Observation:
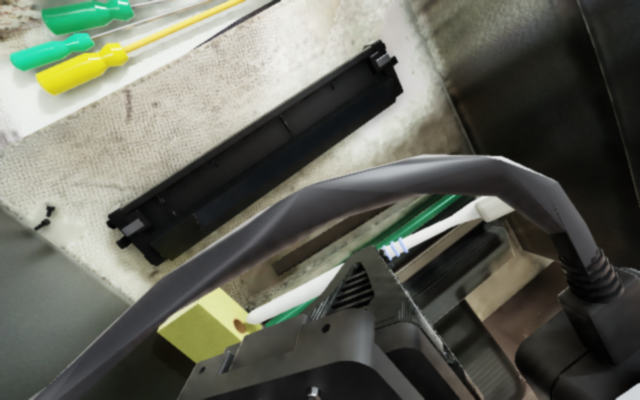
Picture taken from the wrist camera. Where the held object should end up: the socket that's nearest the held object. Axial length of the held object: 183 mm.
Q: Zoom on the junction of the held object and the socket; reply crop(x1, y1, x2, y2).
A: crop(200, 270, 300, 370)
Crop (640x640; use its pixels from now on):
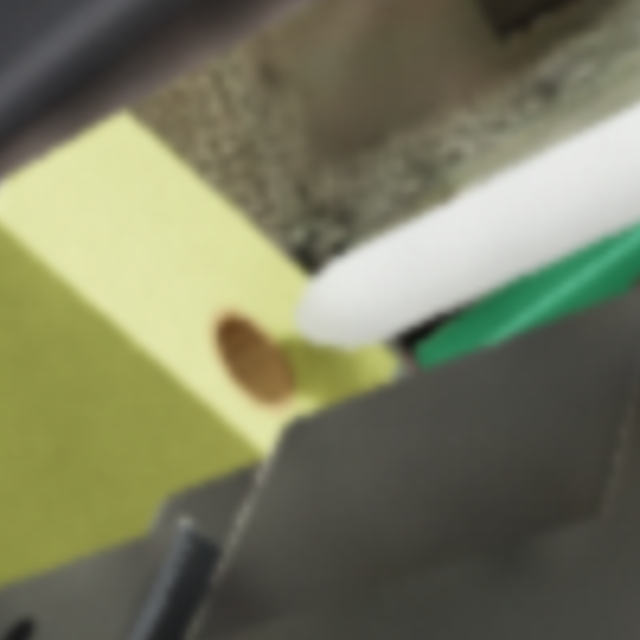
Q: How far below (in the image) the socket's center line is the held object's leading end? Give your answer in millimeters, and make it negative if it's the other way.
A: -0.1
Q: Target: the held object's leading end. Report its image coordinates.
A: (306, 326)
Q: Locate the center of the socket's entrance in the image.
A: (252, 360)
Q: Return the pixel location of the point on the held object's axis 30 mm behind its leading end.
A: (521, 221)
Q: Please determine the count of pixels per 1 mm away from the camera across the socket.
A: 7.1
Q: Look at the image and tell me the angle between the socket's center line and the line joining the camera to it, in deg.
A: 46 degrees
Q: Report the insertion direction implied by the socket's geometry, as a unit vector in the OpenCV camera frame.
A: [-0.76, 0.55, 0.33]
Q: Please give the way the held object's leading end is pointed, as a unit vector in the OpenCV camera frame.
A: [-0.80, 0.49, 0.34]
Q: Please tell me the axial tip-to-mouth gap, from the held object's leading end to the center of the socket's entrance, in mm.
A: 6.9 mm
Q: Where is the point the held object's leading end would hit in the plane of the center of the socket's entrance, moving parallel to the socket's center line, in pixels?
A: (262, 353)
